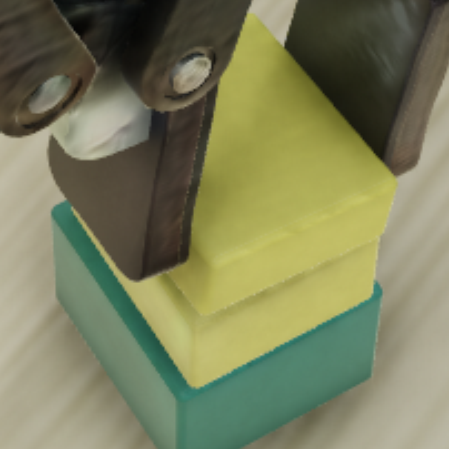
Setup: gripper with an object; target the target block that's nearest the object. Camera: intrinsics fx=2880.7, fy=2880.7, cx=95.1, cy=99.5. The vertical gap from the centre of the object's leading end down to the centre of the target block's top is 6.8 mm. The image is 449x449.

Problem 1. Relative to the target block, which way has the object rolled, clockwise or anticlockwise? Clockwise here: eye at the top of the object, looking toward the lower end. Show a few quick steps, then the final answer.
Across its lower end, its midline runs from [128, 228] to [312, 148]
Matched to the target block, that would run from [125, 225] to [314, 151]
So it's rolled about 2° anticlockwise
Answer: anticlockwise
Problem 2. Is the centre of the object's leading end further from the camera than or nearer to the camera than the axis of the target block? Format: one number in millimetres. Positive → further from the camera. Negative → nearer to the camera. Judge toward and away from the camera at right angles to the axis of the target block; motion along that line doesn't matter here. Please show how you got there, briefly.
Lower end at [221, 187], target block at [223, 186]
Gap along the axis ≈ 6.8 mm
Pushed straight on, it lands at [220, 216]
Its miss has a component of 30.4 px nearer to the camera
Scale that way ≈ 6.69 px/mm
Offset = 30.4 / 6.69 = 4.5 mm
Answer: -4.5
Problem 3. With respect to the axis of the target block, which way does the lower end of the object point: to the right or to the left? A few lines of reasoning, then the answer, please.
Lower end at [221, 187]
10 mm back along its center line: [233, 136]
If it were straight, that would be at [223, 144]
The difference has a component of 9.9 px to the right
At about 8.19 px/mm, that's 9.9 / 8.19 = 1.2 mm
Its top leans asin(1.2 / 10) = 7° that way, so its lower end points to the left
Answer: left
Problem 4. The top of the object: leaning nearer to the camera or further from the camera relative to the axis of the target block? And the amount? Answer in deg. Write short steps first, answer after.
If it were straight, the object would be seen about 32° from end-on
It's seen about 40° from end-on
Its top leans 40 - 32 = 8° further from the camera, so its lower end points nearer to the camera
Answer: 8° further
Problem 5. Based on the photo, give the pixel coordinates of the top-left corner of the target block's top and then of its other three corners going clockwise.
[64, 141], [250, 49], [385, 231], [194, 331]
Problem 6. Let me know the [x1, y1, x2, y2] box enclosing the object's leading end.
[58, 63, 386, 322]
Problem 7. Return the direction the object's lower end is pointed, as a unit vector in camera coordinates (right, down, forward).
[-0.11, 0.65, 0.75]
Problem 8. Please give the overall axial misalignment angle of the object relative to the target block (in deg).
10
